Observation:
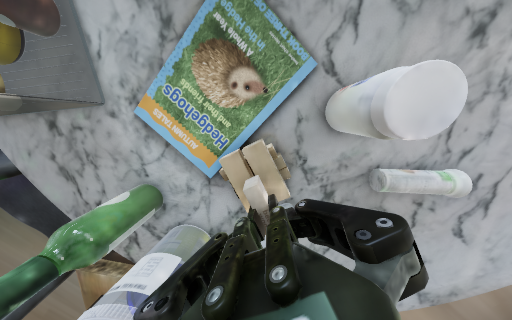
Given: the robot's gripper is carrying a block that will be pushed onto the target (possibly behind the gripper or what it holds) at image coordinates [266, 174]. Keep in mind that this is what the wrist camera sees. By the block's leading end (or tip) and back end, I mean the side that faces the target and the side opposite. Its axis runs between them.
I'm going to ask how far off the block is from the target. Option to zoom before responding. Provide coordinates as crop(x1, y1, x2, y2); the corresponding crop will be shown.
crop(140, 90, 350, 300)
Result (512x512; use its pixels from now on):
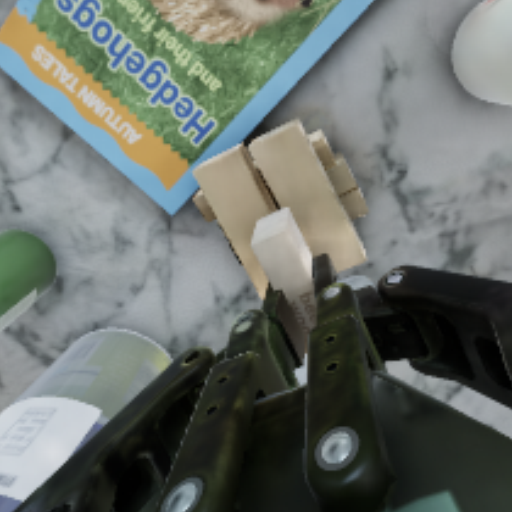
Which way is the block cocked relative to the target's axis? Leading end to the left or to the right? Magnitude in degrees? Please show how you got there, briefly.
Leading end at (307,285)
20 mm back along its center line: (308,311)
If it were straight, that would be at (307,314)
The difference has a component of 1.1 px to the right
At about 2.55 px/mm, that's 1.1 / 2.55 = 0.4 mm
Its back end leans asin(0.4 / 20) = 1° that way, so its leading end points to the left
Answer: 1 degree left
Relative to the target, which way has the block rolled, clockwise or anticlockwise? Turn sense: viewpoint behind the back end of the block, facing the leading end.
Clockwise
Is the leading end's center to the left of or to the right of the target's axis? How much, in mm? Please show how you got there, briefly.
Leading end at (307,285), target at (309,206)
Gap along the axis ≈ 16.6 mm
Pushed straight on, it lands at (307,266)
Its miss has a component of 0.8 px to the left
Scale that way ≈ 2.1 px/mm
Offset = 0.8 / 2.1 = 0.4 mm
Answer: 0.4 mm left
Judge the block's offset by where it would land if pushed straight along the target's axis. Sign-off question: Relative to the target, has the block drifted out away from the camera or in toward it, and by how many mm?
Out away from the camera, 31.3 mm
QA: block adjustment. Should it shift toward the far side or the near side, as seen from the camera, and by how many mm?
Near side, 31.3 mm
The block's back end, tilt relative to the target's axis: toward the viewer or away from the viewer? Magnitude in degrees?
3 degrees toward
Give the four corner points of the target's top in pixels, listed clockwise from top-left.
(246,147), (296,121), (368,261), (320,281)
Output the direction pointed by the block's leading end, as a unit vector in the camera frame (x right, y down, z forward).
[0.05, -0.21, 0.98]
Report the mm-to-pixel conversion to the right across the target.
2.1
